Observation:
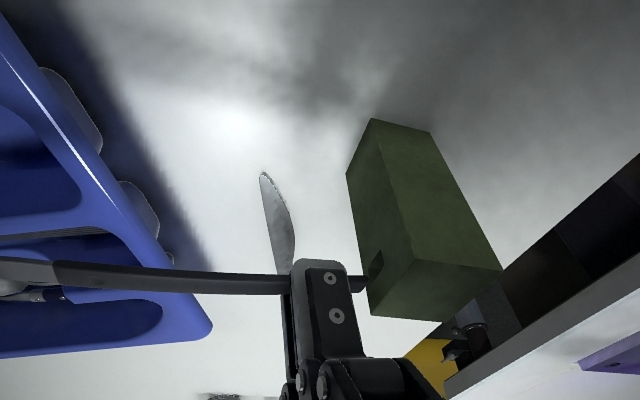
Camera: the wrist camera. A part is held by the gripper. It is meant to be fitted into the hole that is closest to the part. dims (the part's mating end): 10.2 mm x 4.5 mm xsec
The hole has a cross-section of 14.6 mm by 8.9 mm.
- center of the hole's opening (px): (375, 267)
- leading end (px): (365, 284)
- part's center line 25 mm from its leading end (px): (310, 281)
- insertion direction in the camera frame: [0.95, 0.17, 0.24]
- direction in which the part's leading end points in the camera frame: [0.94, 0.12, 0.32]
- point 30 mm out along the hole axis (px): (308, 257)
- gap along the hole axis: 2 mm
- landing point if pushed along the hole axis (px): (370, 285)

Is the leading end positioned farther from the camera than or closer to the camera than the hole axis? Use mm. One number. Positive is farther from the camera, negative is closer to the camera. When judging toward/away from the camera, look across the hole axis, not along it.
4

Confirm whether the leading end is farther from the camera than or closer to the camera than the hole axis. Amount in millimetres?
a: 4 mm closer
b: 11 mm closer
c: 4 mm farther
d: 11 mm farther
c

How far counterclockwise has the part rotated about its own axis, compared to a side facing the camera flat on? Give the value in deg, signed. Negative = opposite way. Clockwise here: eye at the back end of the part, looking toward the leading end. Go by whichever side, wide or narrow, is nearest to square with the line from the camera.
32

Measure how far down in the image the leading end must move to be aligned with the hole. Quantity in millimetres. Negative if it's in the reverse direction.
-8

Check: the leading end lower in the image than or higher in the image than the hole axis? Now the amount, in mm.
8 mm lower

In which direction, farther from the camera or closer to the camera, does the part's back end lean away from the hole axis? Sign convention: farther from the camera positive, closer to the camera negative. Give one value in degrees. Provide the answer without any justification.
-4

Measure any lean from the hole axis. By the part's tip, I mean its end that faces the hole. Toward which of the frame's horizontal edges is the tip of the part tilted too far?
Toward the top edge
